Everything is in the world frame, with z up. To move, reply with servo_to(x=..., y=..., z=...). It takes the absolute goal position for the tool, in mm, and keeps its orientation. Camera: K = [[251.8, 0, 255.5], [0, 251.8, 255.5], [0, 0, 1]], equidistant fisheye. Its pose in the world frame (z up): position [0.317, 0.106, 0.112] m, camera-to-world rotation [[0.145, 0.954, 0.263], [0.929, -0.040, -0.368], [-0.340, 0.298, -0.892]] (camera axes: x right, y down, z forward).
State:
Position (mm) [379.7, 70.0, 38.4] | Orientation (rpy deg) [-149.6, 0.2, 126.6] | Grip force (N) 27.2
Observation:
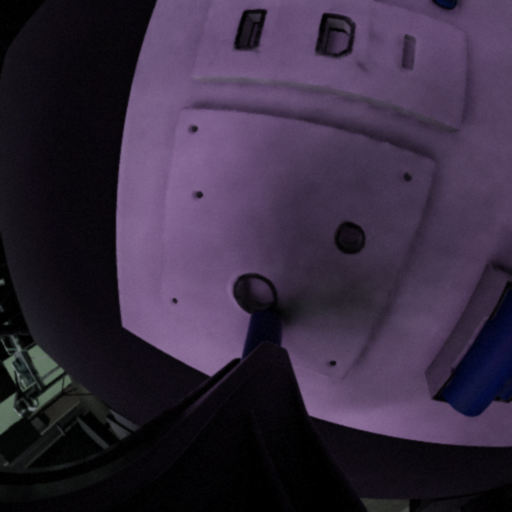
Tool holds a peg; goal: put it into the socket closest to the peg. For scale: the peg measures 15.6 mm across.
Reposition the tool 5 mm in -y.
servo_to(x=379.7, y=65.0, z=38.4)

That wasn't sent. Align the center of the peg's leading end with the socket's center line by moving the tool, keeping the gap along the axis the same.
servo_to(x=367.6, y=65.2, z=38.4)
